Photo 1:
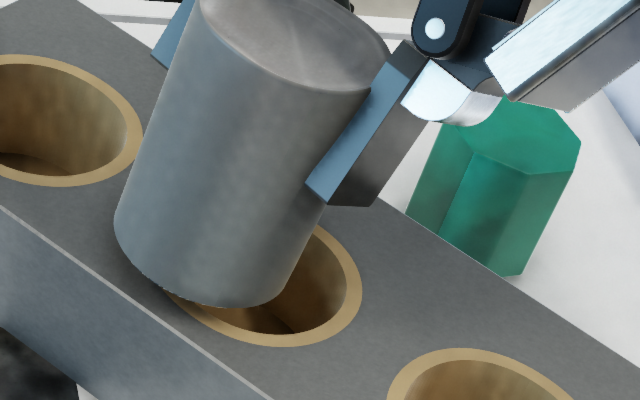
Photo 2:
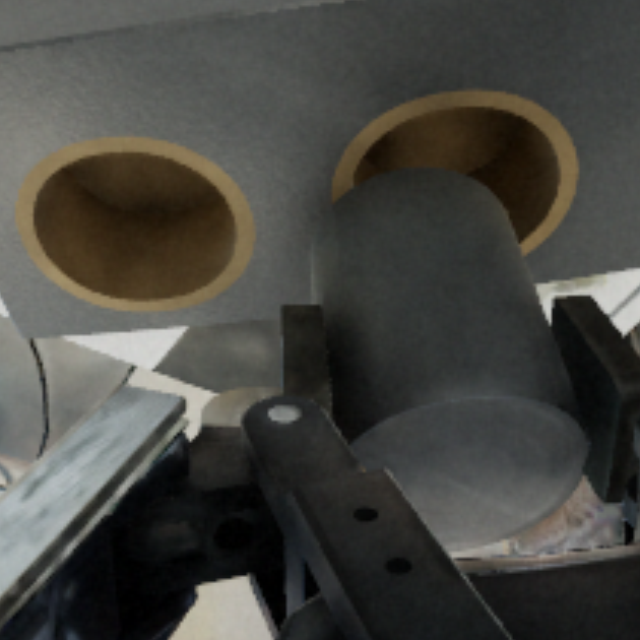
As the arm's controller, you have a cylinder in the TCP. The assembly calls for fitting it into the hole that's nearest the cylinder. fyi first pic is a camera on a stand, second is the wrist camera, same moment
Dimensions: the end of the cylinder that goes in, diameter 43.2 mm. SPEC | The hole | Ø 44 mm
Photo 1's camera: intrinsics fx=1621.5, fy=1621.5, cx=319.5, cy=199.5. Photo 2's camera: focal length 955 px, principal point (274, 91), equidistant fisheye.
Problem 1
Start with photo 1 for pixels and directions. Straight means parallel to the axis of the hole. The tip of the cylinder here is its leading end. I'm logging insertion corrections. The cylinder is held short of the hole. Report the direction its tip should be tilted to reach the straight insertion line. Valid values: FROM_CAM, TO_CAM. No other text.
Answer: FROM_CAM
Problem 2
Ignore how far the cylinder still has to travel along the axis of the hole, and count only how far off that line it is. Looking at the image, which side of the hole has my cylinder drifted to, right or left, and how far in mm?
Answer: Left, 13.7 mm
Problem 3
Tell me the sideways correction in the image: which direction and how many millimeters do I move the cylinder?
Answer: Right, 13.7 mm
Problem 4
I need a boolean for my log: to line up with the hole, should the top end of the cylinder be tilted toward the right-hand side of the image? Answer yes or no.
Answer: no
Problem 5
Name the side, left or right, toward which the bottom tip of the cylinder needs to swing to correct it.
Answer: right
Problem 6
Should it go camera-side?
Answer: No.
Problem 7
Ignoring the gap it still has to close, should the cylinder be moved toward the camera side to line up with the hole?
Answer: No
